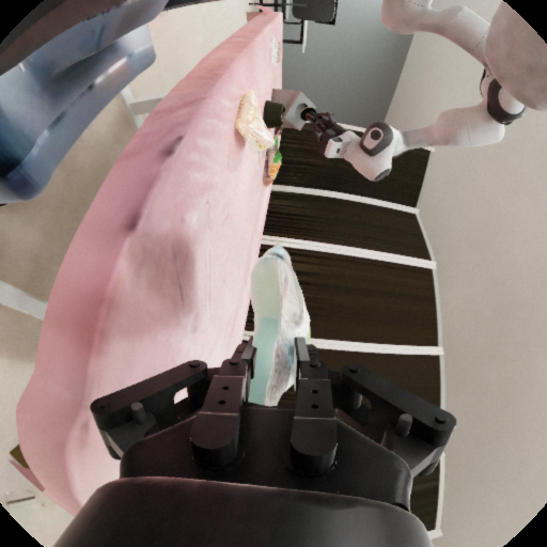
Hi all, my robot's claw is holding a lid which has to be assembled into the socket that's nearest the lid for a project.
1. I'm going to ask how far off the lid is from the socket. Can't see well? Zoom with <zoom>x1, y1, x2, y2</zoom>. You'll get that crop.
<zoom>270, 60, 380, 170</zoom>
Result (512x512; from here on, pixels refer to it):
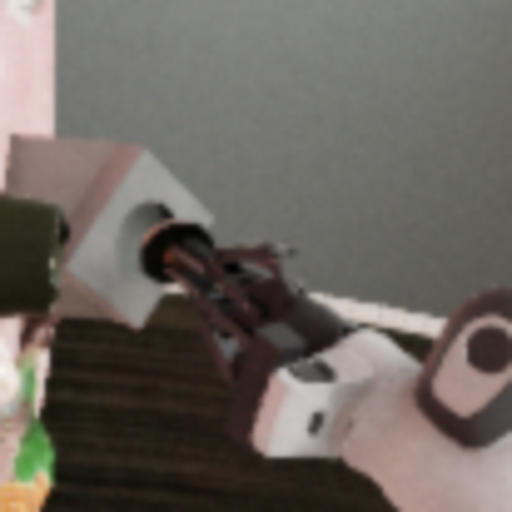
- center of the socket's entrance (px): (146, 239)
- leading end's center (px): (171, 245)
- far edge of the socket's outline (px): (173, 247)
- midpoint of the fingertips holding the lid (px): (184, 260)
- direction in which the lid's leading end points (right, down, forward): [-0.28, -0.89, 0.35]
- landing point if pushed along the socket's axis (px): (147, 238)

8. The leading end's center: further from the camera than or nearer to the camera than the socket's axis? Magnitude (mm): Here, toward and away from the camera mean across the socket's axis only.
Can't tell exactly from this view: probably between 13.0 mm nearer and 10.0 mm further. I'd look again from closer, or from another side.

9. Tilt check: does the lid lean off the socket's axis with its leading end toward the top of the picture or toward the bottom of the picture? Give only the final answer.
up

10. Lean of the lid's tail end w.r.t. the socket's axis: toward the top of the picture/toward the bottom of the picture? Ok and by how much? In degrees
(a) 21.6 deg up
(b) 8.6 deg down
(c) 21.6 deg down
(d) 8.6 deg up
c

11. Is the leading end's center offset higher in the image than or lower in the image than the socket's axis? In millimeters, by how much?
Hard to tell from this view: somewhere between 13.0 mm higher and 5.0 mm lower. I'd look again from closer, or from another side.

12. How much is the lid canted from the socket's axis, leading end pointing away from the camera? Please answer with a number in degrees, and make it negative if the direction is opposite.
14.2
